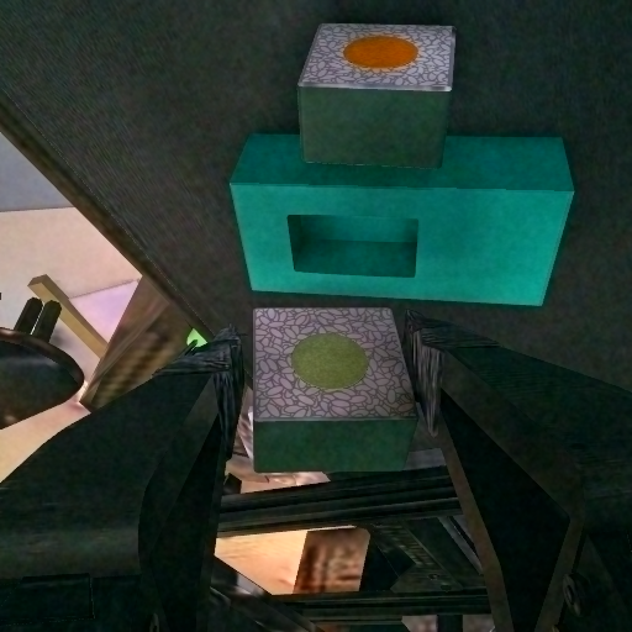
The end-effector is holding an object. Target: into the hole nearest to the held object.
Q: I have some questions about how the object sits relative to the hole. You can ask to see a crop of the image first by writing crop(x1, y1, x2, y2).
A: crop(150, 150, 540, 540)
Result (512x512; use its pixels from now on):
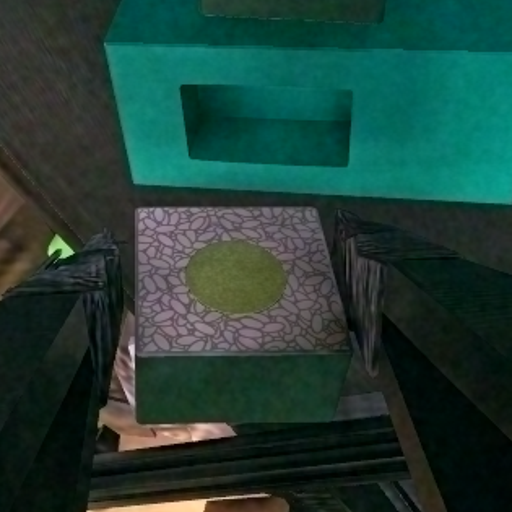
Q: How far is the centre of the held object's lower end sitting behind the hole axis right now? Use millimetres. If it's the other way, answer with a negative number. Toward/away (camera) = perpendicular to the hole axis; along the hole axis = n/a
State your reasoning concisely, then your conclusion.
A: Leading end at [223, 241], hole at [266, 126]
Gap along the axis ≈ 34.6 mm
Pushed straight in, it lands at [244, 133]
Its miss has a component of 9.8 px away from the viewer
Scale that way ≈ 3.21 px/mm
Offset = 9.8 / 3.21 = 3.1 mm
So: 3.1
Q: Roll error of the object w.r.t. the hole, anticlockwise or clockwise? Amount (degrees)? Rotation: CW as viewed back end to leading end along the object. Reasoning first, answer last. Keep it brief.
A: Across its leading end, its midline runs from [134, 242] to [309, 241]
Matched to the hole, that would run from [135, 250] to [310, 233]
So it's rolled about 8° clockwise
So: Clockwise, 8°
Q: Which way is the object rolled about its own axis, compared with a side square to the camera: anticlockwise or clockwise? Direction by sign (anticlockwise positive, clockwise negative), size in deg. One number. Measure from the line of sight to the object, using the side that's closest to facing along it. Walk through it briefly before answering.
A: Across its leading end, its midline runs from [134, 242] to [309, 241]
Square to the camera, that would run from [135, 251] to [310, 232]
So it's rolled about 8° clockwise
So: -8
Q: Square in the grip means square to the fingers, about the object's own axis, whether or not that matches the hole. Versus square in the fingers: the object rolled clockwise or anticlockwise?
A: Clockwise
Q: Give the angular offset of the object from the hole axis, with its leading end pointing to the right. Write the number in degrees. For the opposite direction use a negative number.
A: -12
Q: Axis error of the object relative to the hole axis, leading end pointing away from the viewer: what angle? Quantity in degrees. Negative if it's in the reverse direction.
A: 5
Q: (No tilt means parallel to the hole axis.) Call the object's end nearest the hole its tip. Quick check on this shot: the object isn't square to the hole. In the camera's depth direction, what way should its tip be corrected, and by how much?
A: Toward the camera, 5°
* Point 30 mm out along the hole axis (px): [250, 220]
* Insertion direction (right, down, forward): [0.15, -0.73, 0.67]
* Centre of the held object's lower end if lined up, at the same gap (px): [247, 236]
